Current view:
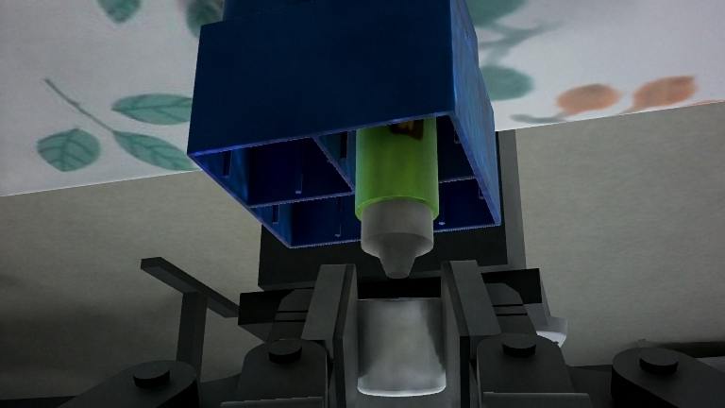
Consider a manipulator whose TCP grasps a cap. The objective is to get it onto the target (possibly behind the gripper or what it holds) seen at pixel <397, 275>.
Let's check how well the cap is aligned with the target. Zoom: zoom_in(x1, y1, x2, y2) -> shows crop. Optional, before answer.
zoom_in(310, 208, 510, 408)
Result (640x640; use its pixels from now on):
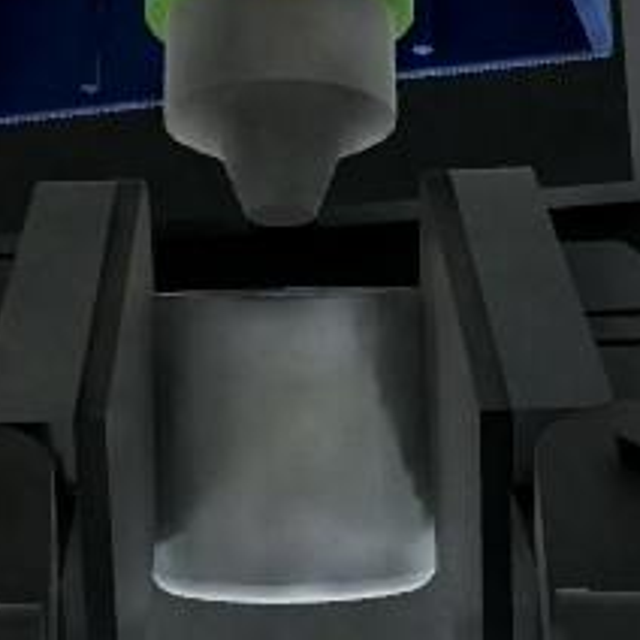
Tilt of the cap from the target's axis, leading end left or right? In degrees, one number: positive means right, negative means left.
-1
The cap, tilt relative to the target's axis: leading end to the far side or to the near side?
Near side
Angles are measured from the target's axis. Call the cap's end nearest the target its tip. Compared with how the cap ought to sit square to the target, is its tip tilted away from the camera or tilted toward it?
Toward it
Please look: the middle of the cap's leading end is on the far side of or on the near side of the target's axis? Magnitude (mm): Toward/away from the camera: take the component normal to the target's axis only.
0 mm
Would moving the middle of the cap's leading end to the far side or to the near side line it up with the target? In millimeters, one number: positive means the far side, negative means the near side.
0
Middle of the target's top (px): (280, 215)
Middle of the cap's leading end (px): (284, 290)
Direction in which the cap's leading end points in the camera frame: [-0.03, -0.99, 0.10]
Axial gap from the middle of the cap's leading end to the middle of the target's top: 5 mm
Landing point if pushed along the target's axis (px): (283, 215)
